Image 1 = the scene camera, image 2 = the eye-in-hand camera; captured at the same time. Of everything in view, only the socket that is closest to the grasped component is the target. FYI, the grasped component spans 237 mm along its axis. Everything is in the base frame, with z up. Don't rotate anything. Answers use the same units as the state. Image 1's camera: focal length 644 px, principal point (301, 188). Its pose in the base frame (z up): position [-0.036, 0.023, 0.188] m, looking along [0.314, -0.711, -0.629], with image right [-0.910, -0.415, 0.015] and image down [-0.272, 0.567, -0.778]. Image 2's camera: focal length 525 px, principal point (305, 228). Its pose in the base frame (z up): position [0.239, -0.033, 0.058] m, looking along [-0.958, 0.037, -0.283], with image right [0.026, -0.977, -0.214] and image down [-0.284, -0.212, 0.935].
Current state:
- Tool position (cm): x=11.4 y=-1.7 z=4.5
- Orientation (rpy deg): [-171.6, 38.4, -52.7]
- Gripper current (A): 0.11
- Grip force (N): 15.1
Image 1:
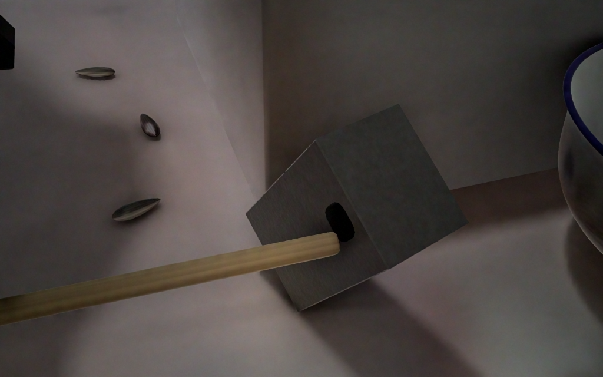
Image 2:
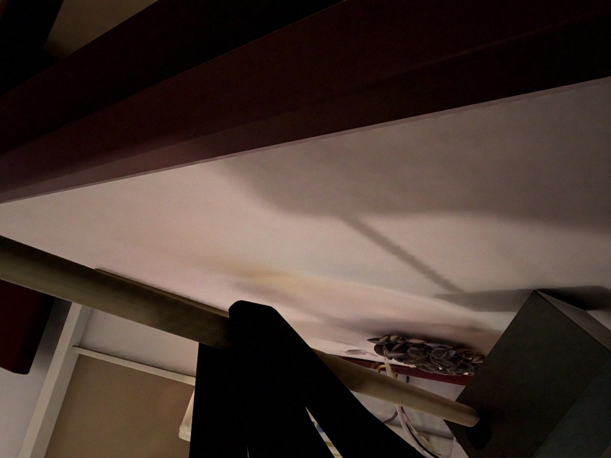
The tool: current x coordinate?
11.4
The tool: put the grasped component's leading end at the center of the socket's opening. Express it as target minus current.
x=0.1 y=-0.3 z=0.5
